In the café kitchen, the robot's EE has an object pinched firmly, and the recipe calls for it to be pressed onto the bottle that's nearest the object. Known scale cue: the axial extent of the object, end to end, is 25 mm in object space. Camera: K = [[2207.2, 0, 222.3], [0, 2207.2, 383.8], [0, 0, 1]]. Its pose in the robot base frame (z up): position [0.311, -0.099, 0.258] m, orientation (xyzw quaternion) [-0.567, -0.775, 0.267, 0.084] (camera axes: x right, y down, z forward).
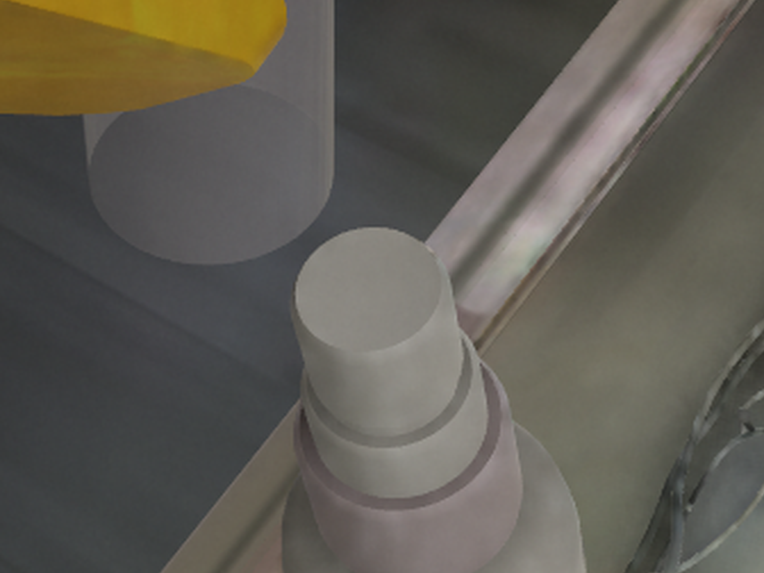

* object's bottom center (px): [210, 170]
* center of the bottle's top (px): [368, 287]
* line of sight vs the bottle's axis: 34°
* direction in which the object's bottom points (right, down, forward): [0.03, 0.60, 0.80]
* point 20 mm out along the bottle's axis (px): [335, 131]
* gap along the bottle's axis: 26 mm
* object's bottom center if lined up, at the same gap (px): [324, 78]
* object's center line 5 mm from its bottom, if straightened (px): [197, 125]

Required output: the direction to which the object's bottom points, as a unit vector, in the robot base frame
[0.14, -0.10, -0.98]

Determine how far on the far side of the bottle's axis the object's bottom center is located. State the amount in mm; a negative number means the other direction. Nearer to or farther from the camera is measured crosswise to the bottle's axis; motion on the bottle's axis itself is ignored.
-5

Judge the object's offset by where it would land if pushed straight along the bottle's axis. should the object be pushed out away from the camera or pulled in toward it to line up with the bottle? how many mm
pushed out away from the camera, 5 mm

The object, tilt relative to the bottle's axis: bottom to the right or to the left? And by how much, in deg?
left, 9°

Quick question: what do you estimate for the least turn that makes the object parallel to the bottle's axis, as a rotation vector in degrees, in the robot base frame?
[6, 8, 0]

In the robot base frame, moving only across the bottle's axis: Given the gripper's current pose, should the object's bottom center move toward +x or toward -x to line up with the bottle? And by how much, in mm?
-x, 9 mm

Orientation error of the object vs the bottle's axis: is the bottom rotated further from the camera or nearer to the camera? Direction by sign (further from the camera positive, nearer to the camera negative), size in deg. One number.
-4

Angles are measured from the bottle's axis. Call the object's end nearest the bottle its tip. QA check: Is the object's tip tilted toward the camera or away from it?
The tip is tilted 4° toward the camera.

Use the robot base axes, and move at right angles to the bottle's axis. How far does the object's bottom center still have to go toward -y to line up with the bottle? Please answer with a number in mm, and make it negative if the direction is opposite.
-5

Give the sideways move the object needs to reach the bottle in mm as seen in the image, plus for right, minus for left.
+9 mm
